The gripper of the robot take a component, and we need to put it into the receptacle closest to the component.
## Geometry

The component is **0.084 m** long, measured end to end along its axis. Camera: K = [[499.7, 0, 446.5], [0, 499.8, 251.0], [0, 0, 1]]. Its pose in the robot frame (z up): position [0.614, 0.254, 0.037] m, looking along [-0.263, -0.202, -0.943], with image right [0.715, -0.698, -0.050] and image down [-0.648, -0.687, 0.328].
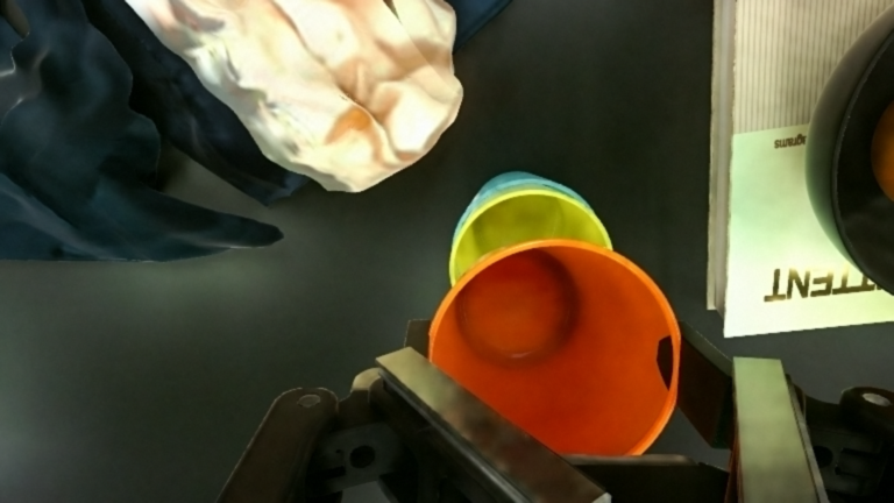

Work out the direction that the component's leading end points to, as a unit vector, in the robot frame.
[-0.19, -0.12, -0.98]
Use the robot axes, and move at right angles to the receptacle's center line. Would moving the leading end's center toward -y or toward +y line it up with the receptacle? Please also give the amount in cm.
0.4 cm +y
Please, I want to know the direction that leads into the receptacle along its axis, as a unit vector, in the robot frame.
[0.00, 0.00, -1.00]
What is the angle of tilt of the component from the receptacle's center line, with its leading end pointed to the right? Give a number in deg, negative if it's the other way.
-6
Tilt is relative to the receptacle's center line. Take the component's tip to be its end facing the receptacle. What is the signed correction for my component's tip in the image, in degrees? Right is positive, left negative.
6°
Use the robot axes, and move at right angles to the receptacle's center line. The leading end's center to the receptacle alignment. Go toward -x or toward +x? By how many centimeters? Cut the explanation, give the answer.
1.5 cm +x
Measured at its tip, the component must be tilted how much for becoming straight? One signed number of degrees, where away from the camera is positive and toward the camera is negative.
-11°
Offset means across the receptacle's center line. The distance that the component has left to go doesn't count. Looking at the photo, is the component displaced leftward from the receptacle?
Yes
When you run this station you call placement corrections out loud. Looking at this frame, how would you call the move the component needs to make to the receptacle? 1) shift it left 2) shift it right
2
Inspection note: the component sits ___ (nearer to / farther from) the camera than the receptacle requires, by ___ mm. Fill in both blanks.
Farther from, 11 mm
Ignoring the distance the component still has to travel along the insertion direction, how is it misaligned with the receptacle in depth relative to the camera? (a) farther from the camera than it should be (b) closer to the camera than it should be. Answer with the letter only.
a
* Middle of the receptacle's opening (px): [531, 270]
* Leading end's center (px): [515, 305]
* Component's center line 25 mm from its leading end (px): [523, 318]
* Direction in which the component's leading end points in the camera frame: [0.00, -0.12, 0.99]
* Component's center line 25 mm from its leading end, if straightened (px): [520, 330]
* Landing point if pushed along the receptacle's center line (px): [513, 295]
